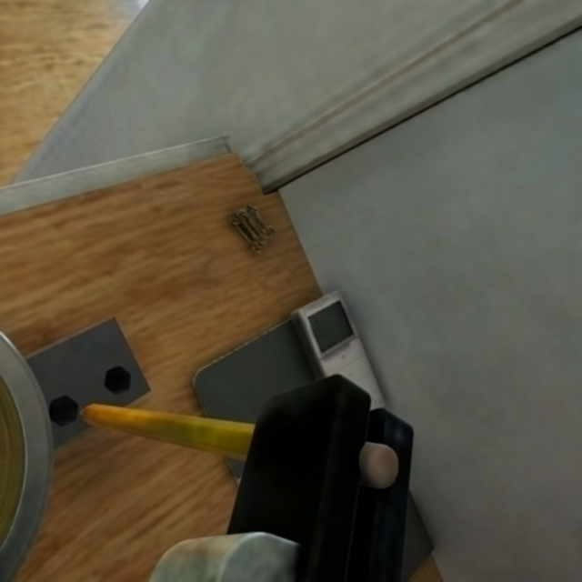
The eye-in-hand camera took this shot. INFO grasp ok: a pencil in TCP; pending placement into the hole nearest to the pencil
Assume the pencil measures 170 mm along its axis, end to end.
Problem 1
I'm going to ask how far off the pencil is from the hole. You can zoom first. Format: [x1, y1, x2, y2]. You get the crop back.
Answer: [30, 360, 140, 470]
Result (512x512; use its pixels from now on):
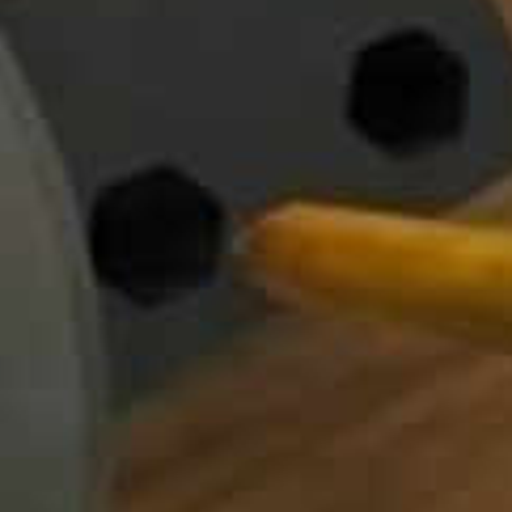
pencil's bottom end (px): x=231, y=241
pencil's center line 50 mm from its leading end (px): x=433, y=276
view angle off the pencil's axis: 15°
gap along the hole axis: 29.4 mm
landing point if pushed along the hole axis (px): x=119, y=249
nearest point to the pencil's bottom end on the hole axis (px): x=271, y=227

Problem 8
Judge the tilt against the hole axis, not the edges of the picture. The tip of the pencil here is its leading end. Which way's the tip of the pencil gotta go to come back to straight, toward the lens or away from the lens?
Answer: Toward

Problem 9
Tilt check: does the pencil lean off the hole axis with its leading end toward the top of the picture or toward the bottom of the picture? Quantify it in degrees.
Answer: up, 4°

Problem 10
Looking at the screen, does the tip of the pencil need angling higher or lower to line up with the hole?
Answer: Lower

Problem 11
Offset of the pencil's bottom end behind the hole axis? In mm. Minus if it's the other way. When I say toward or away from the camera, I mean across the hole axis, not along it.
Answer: -3.3

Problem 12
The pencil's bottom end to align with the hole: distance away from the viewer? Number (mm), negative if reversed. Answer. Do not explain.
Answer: 3.3
